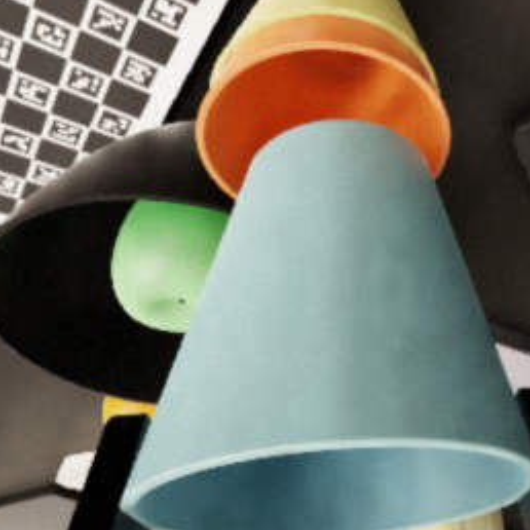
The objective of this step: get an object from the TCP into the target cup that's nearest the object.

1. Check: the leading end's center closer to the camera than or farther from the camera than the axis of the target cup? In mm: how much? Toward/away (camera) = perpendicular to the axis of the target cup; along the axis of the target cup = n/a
Farther, 11.1 mm
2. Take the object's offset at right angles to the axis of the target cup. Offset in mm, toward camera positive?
-11.1 mm
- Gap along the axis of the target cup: 3.6 mm
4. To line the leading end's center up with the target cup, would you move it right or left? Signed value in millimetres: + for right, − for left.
-4.8
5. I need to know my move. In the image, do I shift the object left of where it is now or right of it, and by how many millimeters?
Left of it, 4.8 mm
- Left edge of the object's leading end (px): [249, 182]
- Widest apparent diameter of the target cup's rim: 237 px
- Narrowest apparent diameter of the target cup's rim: 171 px
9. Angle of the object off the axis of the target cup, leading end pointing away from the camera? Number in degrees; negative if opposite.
-2
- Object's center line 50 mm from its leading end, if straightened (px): [337, 340]
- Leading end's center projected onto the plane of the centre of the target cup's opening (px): [340, 174]
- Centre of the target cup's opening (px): [326, 149]
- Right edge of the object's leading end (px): [428, 183]
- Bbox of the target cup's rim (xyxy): [204, 51, 441, 222]
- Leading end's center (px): [340, 182]
